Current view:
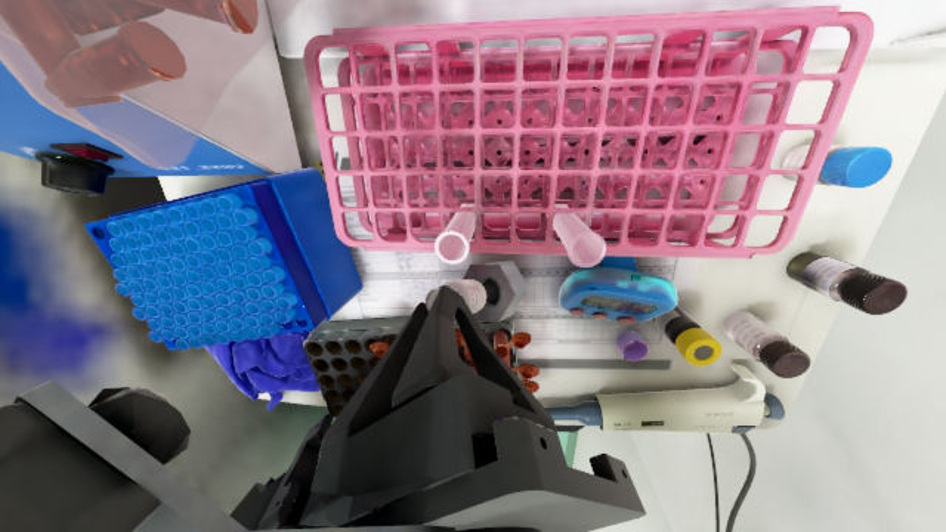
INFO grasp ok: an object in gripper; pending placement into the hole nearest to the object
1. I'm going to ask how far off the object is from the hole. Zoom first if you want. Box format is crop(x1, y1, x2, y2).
crop(420, 200, 570, 350)
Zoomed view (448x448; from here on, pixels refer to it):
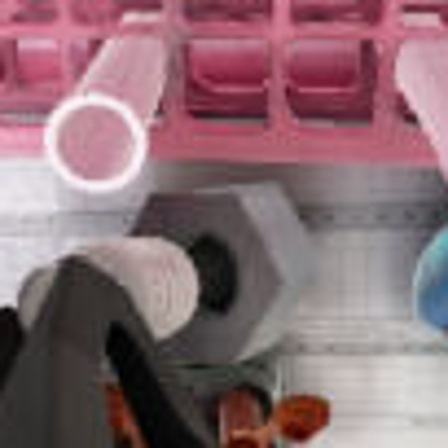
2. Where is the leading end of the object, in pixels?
(156, 286)
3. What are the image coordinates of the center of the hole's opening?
(191, 277)
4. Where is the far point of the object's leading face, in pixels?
(114, 293)
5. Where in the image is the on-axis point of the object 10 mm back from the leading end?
(135, 290)
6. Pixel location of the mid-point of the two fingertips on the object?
(60, 298)
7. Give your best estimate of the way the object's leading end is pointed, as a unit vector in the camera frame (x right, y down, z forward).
[0.45, 0.00, 0.89]
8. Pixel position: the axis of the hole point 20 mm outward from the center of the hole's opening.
(157, 283)
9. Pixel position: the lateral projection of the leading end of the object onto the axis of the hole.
(171, 281)
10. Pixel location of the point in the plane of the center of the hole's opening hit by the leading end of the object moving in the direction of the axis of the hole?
(176, 282)
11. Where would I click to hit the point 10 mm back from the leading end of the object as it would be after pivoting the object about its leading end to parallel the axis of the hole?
(137, 289)
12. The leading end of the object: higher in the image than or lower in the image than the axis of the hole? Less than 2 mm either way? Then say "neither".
neither
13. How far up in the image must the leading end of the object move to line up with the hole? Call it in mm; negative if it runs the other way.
0
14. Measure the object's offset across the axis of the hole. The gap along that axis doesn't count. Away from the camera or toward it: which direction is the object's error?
Away from the camera.
